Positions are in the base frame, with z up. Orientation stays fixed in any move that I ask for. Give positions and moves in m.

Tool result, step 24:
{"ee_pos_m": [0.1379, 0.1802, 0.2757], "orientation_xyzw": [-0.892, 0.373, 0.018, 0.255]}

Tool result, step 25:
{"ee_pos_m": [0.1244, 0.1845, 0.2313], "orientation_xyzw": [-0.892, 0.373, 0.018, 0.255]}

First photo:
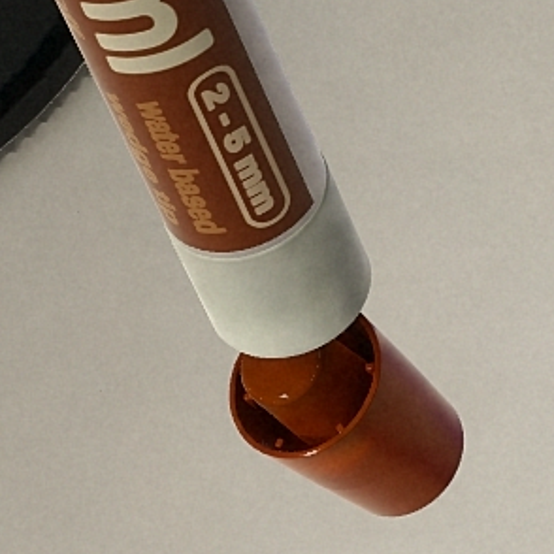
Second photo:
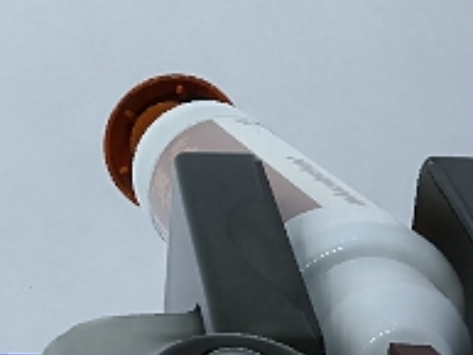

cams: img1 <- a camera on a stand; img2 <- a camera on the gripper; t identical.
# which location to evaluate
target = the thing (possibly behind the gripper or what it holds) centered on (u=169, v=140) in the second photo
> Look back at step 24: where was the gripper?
[0.1379, 0.1802, 0.2757]
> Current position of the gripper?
[0.1244, 0.1845, 0.2313]
